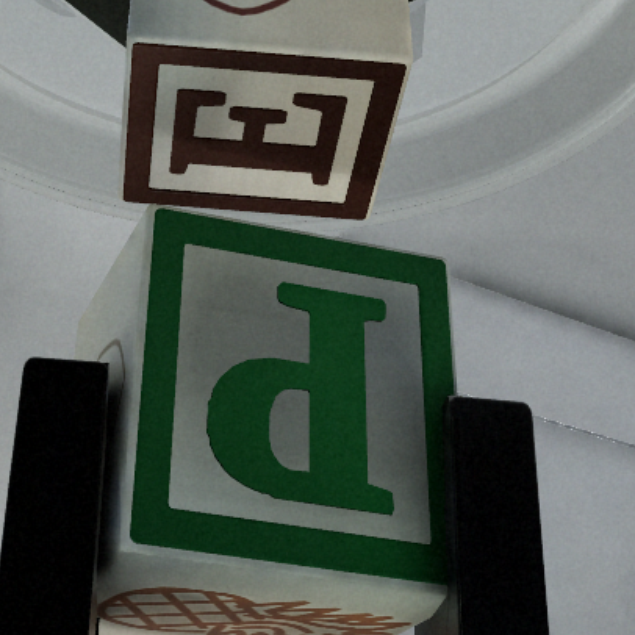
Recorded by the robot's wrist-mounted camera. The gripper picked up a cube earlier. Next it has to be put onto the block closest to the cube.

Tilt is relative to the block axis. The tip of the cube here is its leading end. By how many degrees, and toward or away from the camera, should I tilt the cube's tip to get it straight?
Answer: 7 degrees, away from the camera.
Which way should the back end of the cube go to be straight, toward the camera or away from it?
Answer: Toward the camera, by 7°.
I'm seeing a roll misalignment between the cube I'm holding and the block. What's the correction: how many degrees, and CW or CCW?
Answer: 13° CCW
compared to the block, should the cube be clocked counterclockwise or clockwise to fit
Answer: counterclockwise
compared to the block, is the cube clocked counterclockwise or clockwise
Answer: clockwise
